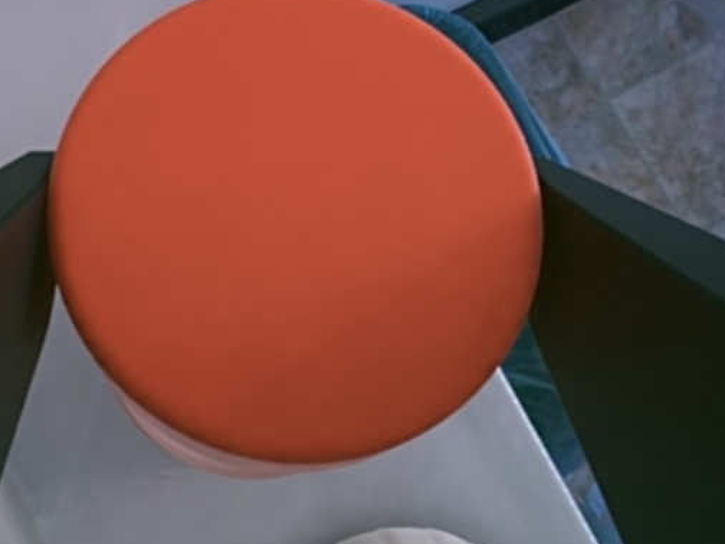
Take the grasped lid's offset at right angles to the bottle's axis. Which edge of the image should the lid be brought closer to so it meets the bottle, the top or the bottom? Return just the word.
bottom

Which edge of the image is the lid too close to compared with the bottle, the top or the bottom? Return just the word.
top

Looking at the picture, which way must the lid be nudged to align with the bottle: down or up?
Down

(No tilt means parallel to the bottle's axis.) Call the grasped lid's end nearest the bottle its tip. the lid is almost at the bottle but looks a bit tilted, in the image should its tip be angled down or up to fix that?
its tip should be angled up.

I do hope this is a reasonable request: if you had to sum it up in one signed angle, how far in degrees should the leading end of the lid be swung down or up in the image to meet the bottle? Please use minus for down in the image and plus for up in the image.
+10°

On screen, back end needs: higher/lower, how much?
Lower, 10°

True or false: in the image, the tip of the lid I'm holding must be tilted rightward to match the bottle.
False
